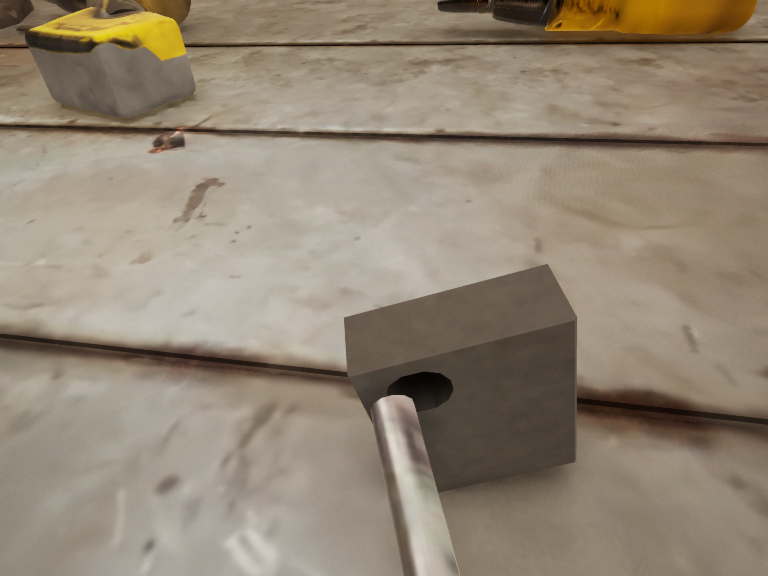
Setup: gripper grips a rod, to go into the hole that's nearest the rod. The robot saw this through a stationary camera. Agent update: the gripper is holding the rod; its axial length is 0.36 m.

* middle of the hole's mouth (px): (419, 393)
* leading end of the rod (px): (392, 406)
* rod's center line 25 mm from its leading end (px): (411, 530)
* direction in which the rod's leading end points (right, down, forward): [-0.12, -0.71, 0.69]
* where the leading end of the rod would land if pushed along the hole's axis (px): (389, 386)
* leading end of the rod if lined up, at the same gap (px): (423, 412)

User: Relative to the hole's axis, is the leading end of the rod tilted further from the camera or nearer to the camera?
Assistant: nearer

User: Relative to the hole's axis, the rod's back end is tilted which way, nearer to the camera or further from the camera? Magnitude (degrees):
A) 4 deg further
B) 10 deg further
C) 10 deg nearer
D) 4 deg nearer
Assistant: A

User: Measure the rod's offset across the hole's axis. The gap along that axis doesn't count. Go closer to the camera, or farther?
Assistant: Farther.

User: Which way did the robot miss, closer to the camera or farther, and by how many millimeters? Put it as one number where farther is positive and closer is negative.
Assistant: -4.2 mm
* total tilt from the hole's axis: 4 deg
